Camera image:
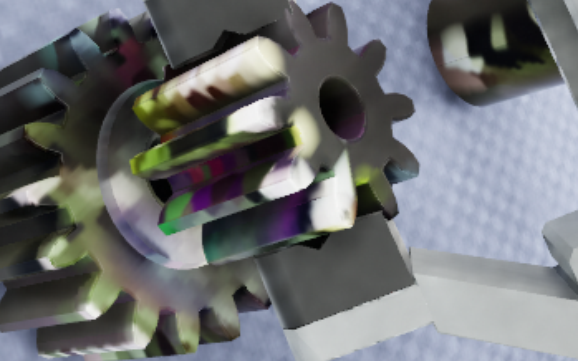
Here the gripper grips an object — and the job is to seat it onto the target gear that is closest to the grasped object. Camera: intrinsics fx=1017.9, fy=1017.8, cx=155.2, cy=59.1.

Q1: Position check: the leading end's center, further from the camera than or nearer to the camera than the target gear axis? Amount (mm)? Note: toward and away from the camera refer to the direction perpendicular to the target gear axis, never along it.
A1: further, 2.7 mm

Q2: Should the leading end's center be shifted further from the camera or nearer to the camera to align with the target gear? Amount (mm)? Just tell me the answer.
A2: nearer, 2.7 mm

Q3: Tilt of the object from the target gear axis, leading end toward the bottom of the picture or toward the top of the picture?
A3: down

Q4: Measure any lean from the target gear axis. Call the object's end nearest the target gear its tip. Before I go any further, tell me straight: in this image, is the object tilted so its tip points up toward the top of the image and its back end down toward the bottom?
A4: No
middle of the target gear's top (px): [183, 169]
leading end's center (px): [211, 160]
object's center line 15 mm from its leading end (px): [286, 131]
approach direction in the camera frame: [-0.61, 0.27, 0.74]
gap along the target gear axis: 3.2 mm
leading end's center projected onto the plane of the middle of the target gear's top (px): [197, 165]
